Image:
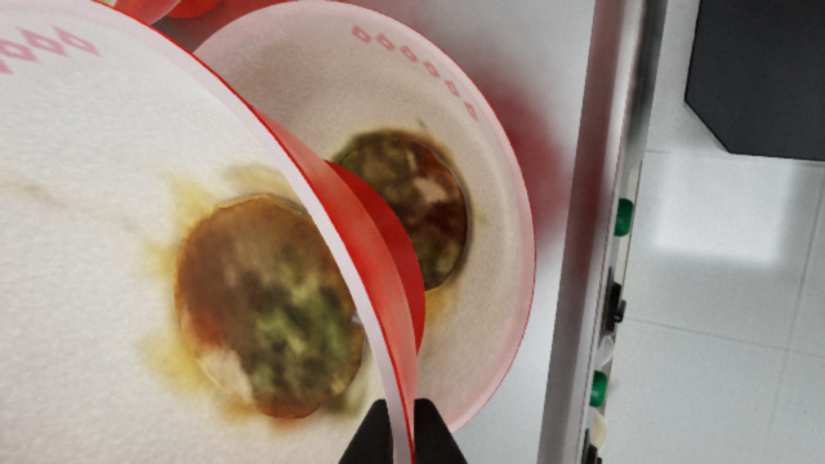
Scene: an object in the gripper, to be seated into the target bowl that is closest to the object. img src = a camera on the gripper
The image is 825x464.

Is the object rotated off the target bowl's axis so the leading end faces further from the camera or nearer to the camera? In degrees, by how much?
further, 1°
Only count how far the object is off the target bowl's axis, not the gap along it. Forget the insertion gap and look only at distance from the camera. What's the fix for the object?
Move it toward the camera.
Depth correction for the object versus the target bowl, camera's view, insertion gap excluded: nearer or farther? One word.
nearer
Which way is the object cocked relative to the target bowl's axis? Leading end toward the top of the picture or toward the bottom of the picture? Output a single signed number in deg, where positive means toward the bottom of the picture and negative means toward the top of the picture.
-1
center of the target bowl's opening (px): (303, 245)
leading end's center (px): (298, 291)
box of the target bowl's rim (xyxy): [140, 10, 523, 456]
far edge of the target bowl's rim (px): (158, 302)
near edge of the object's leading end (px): (415, 250)
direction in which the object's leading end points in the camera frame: [0.39, -0.18, 0.90]
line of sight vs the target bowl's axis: 37°
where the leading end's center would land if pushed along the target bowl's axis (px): (307, 287)
